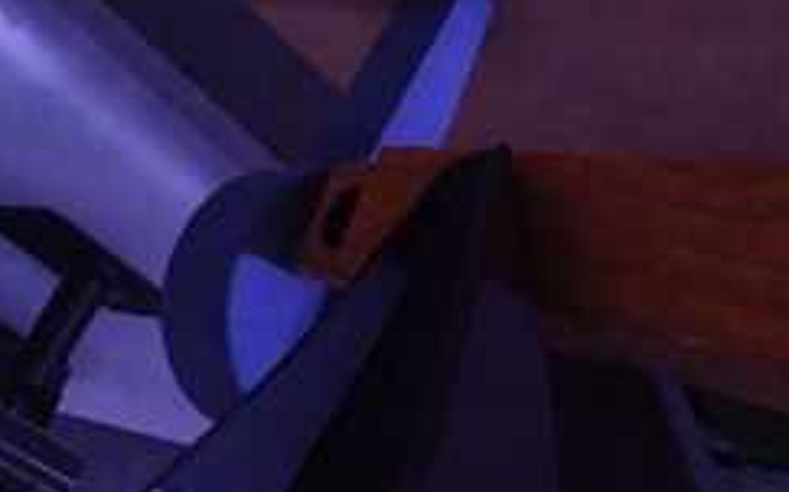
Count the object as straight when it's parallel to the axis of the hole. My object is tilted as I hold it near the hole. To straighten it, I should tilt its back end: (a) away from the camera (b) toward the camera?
a
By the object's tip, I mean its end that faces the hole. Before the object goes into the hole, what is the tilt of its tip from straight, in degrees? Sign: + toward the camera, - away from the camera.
-7°
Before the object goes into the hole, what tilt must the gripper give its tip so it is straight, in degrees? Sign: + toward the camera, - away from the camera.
+7°
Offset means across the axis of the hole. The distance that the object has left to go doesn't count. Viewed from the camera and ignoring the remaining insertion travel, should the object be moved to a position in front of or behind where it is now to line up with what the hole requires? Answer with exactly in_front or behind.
behind
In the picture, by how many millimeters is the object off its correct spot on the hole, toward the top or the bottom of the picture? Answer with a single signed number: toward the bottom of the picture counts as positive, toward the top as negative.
-13 mm
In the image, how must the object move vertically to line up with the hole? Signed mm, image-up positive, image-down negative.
-13 mm
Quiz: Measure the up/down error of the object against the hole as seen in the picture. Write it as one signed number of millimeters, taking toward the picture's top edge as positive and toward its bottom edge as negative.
+13 mm
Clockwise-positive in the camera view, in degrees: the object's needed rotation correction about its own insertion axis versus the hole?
9°
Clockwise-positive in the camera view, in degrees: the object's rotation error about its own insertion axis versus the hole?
-9°
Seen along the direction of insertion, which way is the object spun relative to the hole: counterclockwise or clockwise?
It's spun counterclockwise.
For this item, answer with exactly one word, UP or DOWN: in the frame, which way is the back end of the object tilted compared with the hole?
DOWN
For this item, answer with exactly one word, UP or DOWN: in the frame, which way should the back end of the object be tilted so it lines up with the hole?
UP
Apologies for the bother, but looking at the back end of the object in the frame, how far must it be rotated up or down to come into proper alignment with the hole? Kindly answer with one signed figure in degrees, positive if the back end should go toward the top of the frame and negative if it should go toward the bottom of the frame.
+5°
